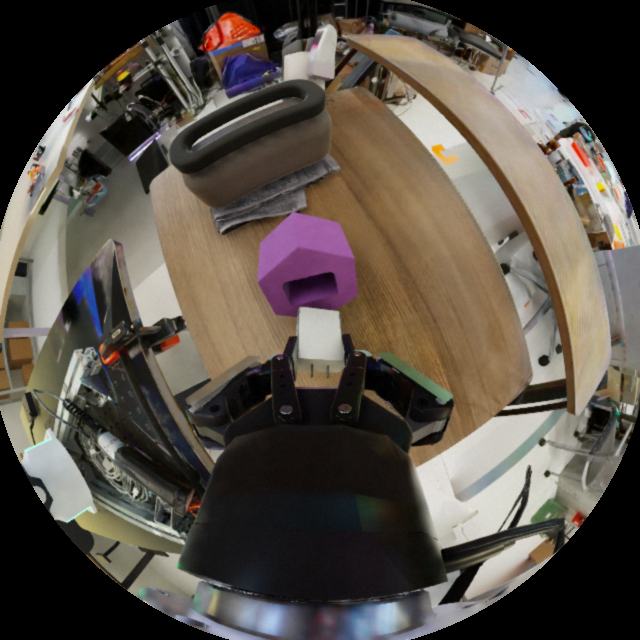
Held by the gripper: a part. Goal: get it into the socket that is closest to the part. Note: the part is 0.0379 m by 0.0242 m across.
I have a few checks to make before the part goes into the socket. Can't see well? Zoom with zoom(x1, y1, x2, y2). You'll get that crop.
zoom(230, 240, 390, 400)
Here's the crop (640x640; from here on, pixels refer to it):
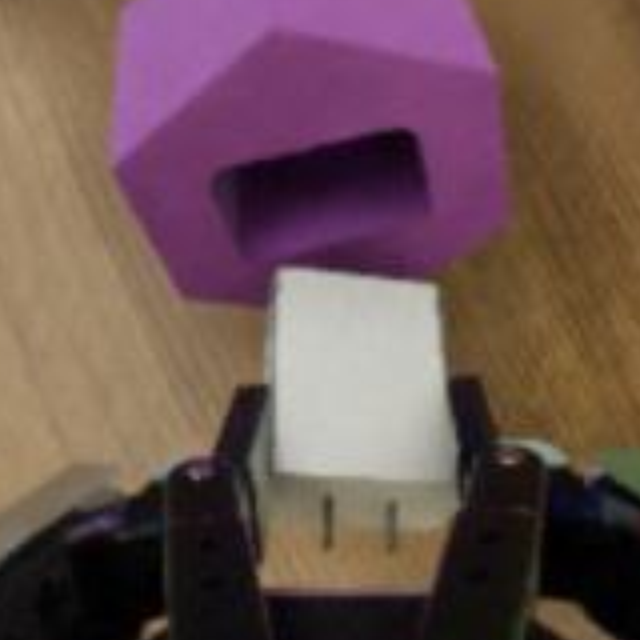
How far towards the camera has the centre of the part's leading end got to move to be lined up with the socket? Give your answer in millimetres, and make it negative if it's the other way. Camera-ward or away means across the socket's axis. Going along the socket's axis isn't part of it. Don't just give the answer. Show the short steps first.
Leading end at [355, 306], socket at [324, 197]
Gap along the axis ≈ 7.1 mm
Pushed straight in, it lands at [350, 281]
Its miss has a component of 87.4 px further from the camera
Scale that way ≈ 3.05 px/mm
Offset = 87.4 / 3.05 = 28.7 mm
So: 28.7
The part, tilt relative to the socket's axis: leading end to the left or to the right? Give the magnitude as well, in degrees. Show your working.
Leading end at [355, 306]
50 mm back along its center line: [357, 512]
If it were straight, that would be at [393, 509]
The difference has a component of 35.0 px to the left
At about 5.17 px/mm, that's 35.0 / 5.17 = 6.8 mm
Its tail end leans asin(6.8 / 50) = 8° that way, so its leading end points to the right
So: 8 deg right
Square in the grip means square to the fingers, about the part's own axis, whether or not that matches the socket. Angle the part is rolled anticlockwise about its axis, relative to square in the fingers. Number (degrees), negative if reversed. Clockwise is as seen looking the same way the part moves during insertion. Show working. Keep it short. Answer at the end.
Across its leading end, its midline runs from [270, 299] to [438, 313]
Square in the fingers, that would run from [270, 309] to [440, 303]
So it's rolled about 11° clockwise
So: -11
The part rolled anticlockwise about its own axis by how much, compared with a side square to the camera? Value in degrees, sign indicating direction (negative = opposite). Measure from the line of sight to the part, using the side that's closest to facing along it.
-9
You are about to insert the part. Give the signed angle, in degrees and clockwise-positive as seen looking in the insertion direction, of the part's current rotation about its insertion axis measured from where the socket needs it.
+19°
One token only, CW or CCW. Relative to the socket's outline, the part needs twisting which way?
CCW
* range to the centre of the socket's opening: 18.7 cm
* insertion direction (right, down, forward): [-0.15, -0.79, 0.59]
